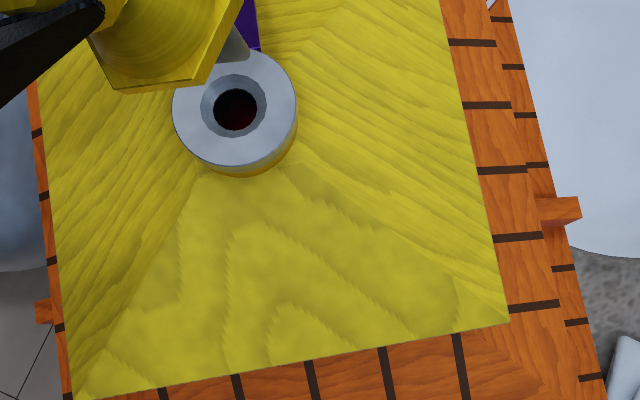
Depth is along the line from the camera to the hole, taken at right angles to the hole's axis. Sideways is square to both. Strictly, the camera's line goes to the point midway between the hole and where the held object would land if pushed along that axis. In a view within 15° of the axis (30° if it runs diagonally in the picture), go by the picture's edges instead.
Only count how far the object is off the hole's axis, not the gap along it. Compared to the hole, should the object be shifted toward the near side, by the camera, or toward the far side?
Toward the near side, 4.7 mm.
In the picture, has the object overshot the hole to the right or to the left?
It has overshot to the right.
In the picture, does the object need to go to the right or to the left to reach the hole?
It needs to go to the left.
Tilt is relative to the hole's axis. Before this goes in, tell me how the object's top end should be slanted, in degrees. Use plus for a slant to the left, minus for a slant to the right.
-20°
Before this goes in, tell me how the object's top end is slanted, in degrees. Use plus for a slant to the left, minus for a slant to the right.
+20°
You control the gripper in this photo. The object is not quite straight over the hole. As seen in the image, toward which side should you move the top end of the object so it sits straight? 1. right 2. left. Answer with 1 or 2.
1
